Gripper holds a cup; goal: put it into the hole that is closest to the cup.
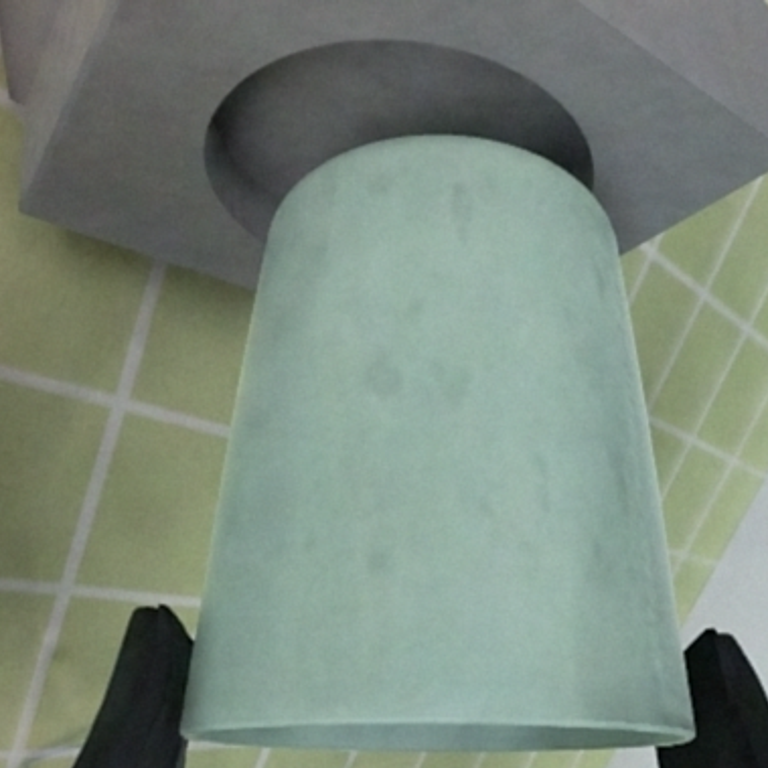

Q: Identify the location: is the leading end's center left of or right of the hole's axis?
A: Right

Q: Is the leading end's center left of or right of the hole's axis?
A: Right

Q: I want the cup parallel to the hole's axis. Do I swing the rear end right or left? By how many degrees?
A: 0°

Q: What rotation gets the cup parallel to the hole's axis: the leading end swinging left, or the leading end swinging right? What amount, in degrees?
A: 0°

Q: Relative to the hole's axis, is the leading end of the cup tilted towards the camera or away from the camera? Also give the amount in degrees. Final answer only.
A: Away, 4°

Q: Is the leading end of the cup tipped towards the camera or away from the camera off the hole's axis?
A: Away

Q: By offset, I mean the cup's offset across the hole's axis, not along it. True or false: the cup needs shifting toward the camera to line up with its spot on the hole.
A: True

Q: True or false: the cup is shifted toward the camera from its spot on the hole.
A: False
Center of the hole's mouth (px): [402, 189]
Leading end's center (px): [442, 247]
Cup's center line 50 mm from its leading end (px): [441, 535]
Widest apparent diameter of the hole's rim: 391 px
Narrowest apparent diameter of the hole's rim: 244 px
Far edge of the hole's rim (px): [404, 286]
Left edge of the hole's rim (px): [208, 180]
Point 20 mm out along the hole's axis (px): [400, 308]
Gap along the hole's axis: 6.6 mm
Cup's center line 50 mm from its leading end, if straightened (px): [438, 540]
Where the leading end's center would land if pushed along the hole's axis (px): [443, 210]
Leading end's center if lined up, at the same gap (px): [401, 228]
